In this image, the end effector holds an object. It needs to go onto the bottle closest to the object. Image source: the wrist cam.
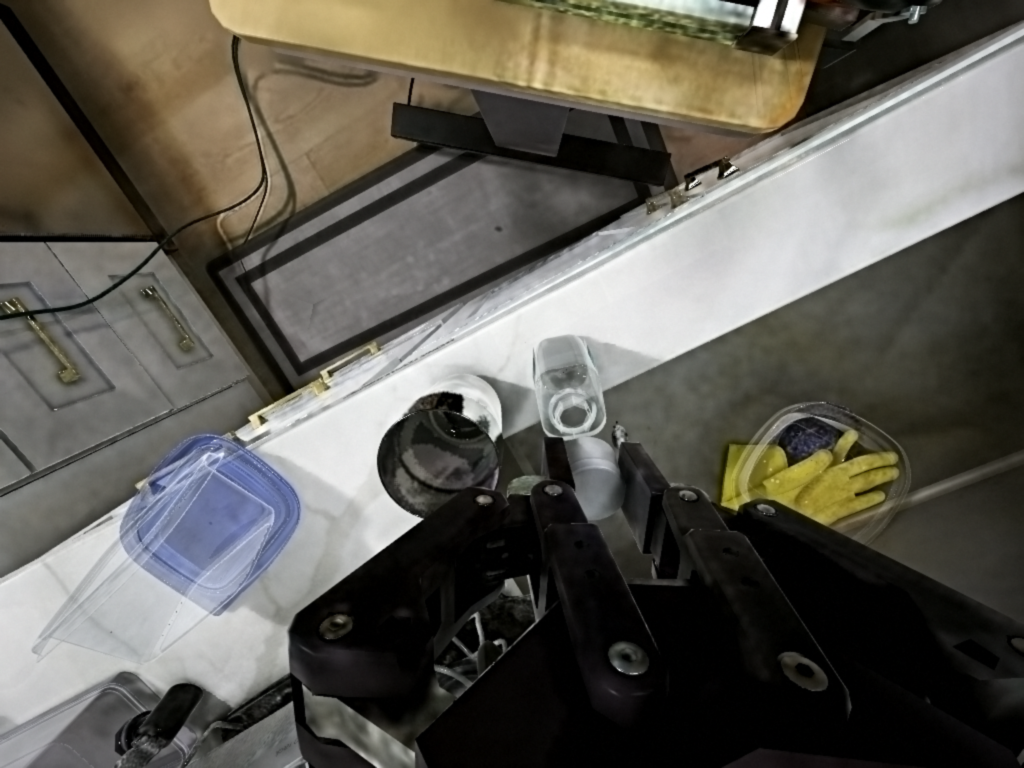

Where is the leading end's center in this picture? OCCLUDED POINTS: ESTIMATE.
[584, 462]
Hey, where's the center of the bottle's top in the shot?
[574, 420]
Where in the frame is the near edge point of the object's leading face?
[579, 436]
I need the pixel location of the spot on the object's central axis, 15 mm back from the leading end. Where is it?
[590, 488]
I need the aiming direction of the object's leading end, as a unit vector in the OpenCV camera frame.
[0.00, -0.44, 0.90]
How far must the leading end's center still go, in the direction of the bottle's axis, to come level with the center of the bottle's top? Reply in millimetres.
49.8 mm
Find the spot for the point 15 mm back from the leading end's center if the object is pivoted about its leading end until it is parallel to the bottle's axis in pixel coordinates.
[589, 482]
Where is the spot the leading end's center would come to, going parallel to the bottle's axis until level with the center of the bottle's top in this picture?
[574, 414]
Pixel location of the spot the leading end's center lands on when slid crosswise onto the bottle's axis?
[585, 469]
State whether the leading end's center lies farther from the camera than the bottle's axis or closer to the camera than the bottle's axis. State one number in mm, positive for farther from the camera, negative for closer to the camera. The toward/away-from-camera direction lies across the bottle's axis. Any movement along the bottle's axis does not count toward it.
-3.0
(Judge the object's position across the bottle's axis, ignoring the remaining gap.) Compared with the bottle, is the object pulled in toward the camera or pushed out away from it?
Pulled in
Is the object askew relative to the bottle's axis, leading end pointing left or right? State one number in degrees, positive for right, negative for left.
0
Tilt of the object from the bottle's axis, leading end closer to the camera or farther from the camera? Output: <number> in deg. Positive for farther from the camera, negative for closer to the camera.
-10
